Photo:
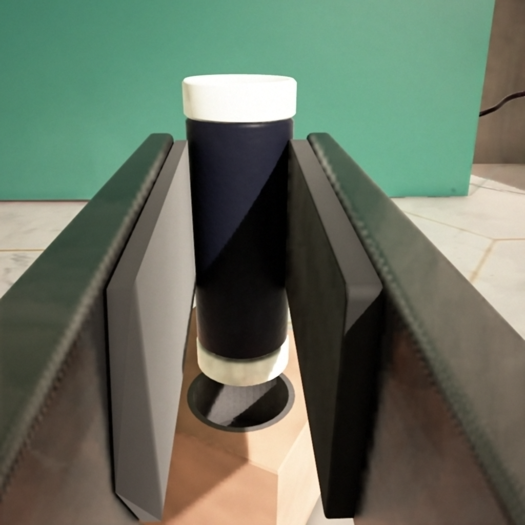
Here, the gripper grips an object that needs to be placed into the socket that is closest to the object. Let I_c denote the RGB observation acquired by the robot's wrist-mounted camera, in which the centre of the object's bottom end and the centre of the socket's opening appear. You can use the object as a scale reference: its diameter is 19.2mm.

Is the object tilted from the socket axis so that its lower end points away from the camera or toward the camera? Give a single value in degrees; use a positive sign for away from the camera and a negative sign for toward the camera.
-1
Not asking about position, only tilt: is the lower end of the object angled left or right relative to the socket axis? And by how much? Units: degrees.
0°
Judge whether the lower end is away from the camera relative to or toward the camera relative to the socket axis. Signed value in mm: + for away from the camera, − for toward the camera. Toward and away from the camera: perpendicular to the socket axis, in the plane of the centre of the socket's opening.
2.1
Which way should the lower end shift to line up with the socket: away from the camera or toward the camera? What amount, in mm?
Toward, 2.1 mm
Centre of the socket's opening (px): (241, 393)
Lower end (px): (243, 359)
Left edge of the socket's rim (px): (193, 393)
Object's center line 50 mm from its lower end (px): (240, 120)
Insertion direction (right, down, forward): [-0.01, 0.90, 0.43]
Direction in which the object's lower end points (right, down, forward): [-0.01, 0.91, 0.41]
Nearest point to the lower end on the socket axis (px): (241, 365)
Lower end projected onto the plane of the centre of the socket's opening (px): (243, 386)
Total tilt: 1°
